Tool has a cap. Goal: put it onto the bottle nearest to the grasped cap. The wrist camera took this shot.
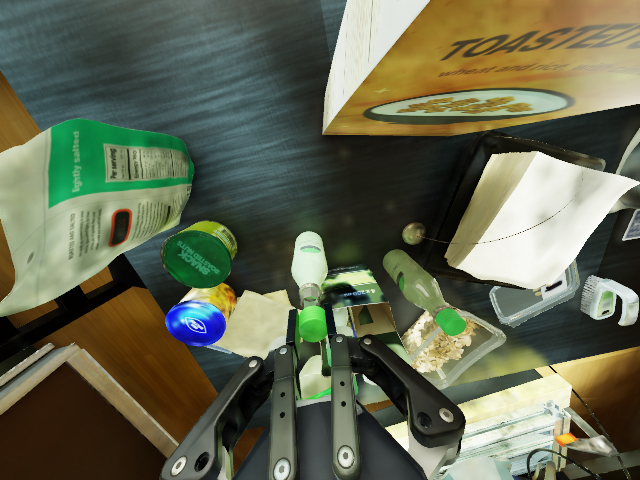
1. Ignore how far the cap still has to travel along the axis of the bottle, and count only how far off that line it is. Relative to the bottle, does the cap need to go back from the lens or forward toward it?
Back from the lens, 2.2 mm.
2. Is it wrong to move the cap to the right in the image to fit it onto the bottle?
Yes
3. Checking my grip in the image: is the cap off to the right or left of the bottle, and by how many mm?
Right, 2.2 mm
